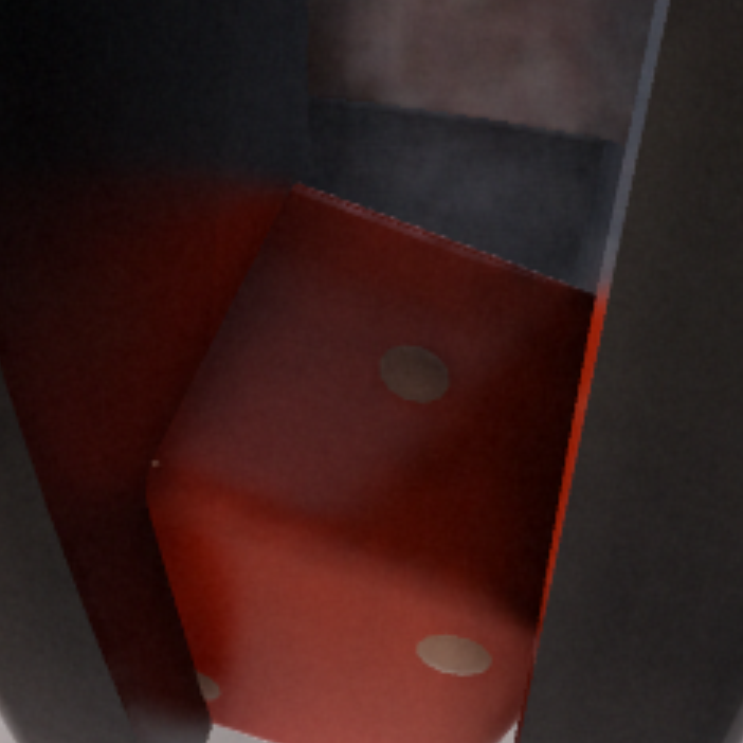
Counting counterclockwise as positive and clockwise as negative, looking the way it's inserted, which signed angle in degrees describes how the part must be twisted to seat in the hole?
12°
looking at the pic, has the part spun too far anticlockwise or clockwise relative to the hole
clockwise
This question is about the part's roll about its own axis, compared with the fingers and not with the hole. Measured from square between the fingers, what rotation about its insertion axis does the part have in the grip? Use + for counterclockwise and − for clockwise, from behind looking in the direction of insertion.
-15°
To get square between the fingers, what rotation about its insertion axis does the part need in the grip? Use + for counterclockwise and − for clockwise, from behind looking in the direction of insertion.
15°
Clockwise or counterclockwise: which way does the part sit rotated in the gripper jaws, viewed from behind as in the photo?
Clockwise
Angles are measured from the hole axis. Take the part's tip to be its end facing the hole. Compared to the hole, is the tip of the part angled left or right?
Right.
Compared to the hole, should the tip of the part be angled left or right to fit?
Left.
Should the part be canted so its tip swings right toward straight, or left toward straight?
Left
